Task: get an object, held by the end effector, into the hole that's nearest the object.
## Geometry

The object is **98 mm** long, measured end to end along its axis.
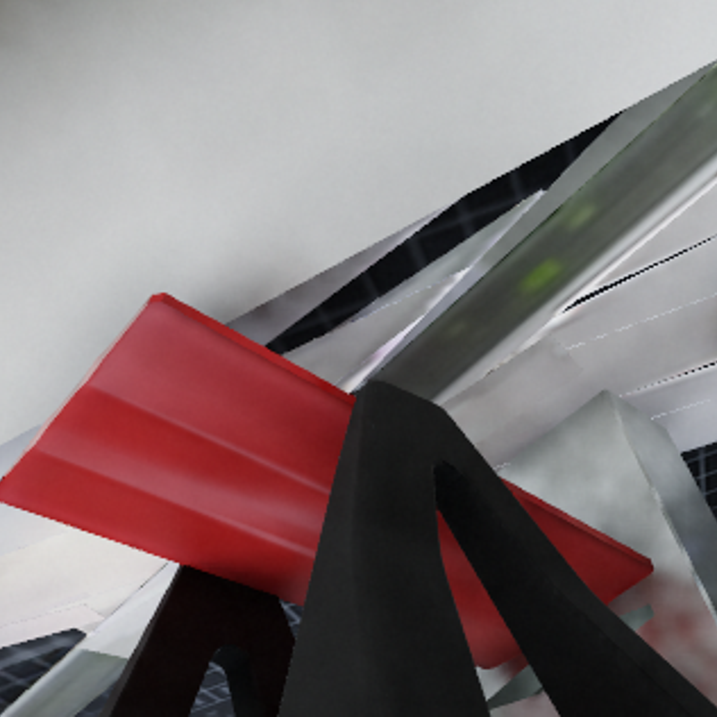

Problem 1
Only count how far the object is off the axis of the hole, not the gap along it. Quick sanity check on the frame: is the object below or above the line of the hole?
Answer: Above
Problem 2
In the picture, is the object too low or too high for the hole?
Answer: It's too high in the picture.
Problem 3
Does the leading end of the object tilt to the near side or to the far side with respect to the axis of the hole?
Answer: near side
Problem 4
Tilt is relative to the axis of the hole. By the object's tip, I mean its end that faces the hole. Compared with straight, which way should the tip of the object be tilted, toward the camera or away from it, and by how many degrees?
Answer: Away from the camera, 5°
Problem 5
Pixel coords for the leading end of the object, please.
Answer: (567,620)
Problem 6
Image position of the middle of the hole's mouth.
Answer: (560,663)
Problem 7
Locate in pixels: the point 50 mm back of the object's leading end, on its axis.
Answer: (366,533)
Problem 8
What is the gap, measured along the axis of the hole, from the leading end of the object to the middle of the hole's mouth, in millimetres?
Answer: 1.0 mm
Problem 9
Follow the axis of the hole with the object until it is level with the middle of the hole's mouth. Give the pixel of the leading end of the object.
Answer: (570,621)
